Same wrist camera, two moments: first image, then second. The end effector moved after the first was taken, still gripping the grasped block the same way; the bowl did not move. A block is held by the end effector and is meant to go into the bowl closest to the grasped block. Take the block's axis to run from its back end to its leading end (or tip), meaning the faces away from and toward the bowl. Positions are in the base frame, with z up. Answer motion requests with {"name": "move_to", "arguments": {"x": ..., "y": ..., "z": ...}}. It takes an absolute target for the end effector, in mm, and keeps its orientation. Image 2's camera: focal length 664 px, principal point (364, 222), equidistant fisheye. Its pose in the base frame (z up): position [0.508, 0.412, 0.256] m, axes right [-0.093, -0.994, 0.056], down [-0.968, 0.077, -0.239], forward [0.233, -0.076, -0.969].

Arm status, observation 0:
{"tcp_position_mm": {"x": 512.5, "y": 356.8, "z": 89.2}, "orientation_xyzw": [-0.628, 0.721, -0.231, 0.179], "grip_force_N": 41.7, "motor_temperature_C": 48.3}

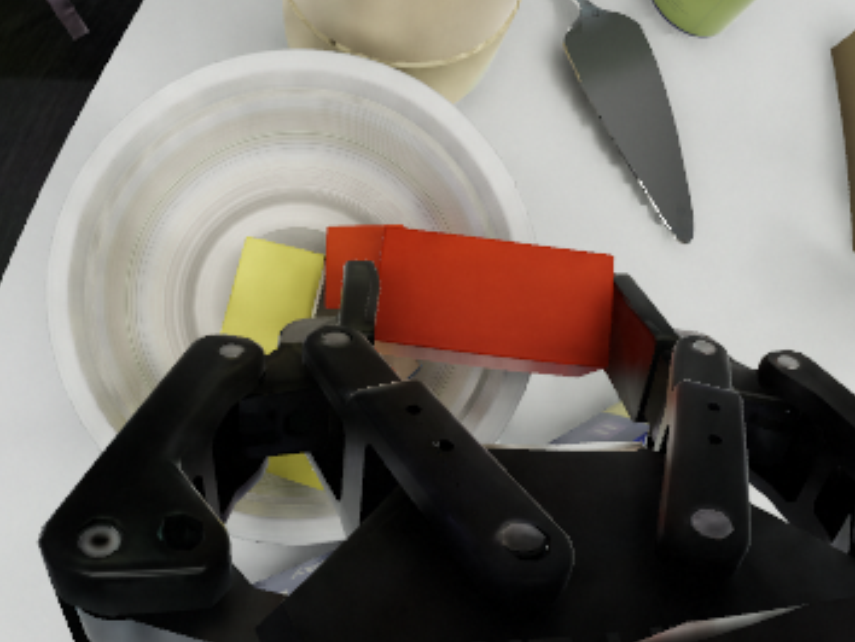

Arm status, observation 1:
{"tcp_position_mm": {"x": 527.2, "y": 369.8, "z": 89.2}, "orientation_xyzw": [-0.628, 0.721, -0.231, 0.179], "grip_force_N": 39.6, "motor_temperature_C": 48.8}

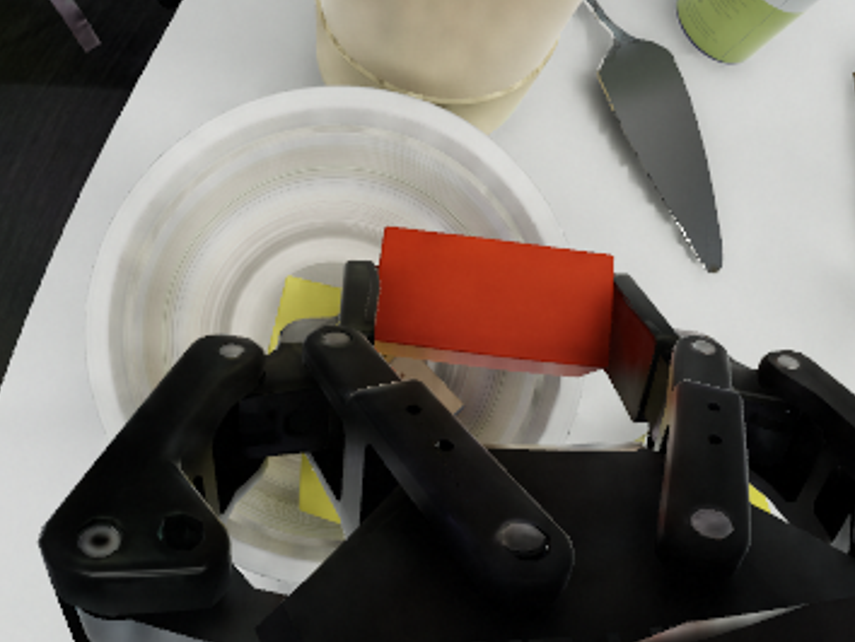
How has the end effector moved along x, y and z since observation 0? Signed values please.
{"x": 14.7, "y": 13.0, "z": 0.0}
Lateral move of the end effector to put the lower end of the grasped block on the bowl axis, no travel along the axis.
{"name": "move_to", "arguments": {"x": 528.8, "y": 409.7, "z": 89.2}}
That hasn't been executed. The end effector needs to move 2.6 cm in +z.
{"name": "move_to", "arguments": {"x": 527.2, "y": 369.8, "z": 115.2}}
